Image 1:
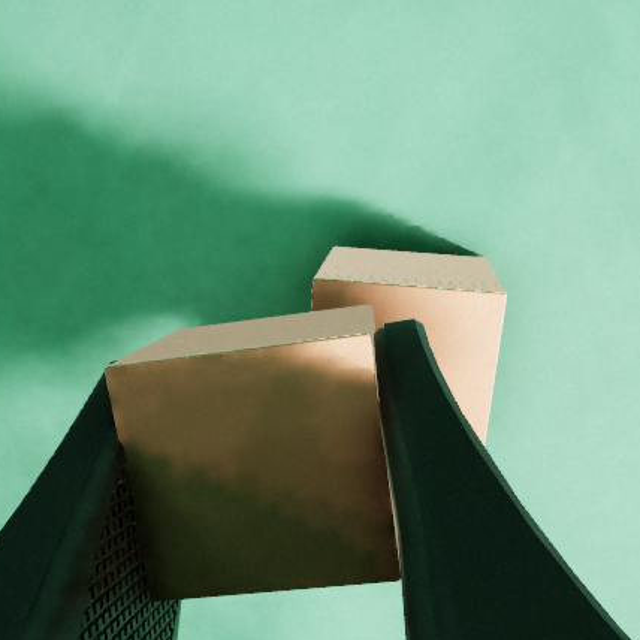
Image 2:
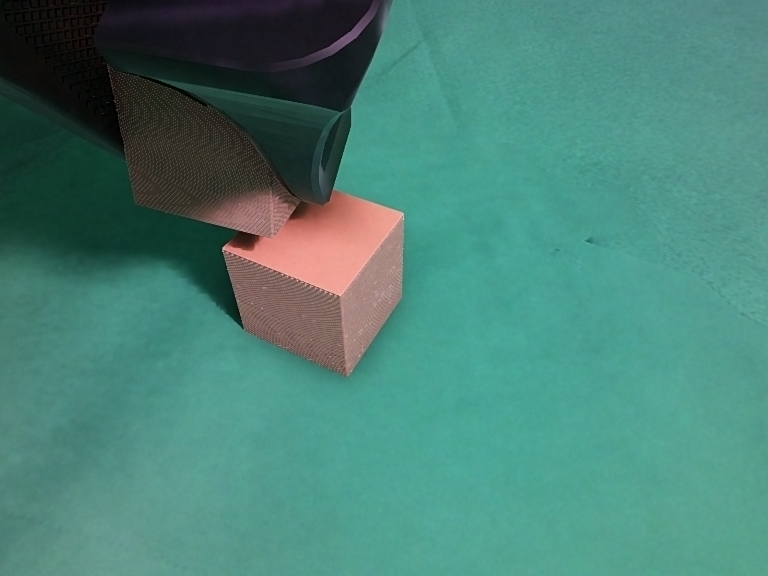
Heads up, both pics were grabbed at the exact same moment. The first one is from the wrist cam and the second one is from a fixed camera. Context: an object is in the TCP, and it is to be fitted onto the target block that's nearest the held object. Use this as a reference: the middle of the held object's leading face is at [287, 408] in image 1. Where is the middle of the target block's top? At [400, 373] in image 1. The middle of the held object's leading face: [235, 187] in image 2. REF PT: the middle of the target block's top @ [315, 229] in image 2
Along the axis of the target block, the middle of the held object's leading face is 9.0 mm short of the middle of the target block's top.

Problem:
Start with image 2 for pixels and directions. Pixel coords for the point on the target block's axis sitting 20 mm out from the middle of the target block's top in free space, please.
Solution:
[306, 155]
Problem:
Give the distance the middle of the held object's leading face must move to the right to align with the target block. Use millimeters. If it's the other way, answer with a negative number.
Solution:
+15.8
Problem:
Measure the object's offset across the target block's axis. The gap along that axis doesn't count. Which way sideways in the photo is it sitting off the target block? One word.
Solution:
left
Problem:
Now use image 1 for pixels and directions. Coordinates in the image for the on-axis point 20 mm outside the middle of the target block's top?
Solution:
[397, 424]
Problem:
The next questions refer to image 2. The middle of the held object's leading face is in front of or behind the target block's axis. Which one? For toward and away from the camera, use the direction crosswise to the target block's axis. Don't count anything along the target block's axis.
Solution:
behind
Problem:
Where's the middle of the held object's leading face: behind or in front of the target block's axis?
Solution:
behind
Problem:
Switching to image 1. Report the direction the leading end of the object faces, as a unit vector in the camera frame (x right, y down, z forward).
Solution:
[0.09, -0.19, 0.98]
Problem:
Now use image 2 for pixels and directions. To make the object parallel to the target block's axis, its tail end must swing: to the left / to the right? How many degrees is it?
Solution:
7° left
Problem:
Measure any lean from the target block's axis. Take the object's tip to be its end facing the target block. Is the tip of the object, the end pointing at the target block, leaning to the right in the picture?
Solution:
No
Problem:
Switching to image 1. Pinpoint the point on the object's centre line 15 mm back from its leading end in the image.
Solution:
[272, 437]
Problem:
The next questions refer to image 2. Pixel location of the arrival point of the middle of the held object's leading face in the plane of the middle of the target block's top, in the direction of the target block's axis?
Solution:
[242, 218]
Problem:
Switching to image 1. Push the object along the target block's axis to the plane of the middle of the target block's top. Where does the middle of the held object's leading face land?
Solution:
[296, 387]
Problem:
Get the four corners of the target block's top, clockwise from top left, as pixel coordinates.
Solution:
[311, 277], [508, 292], [483, 463], [303, 444]
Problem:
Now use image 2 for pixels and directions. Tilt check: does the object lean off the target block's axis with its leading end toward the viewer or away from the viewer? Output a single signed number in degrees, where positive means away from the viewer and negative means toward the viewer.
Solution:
-5
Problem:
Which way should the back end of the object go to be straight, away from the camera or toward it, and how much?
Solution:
Toward the camera, 5 degrees.
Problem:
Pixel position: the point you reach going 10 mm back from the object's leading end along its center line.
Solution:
[232, 145]
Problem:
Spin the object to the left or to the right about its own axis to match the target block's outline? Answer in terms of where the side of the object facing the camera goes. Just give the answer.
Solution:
left
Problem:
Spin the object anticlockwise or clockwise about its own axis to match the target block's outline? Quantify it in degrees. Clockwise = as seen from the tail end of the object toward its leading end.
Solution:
12° clockwise
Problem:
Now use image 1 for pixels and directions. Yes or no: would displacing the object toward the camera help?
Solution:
Yes
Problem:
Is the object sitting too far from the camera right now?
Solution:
Yes
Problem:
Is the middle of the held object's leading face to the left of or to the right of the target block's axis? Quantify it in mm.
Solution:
16.2 mm left
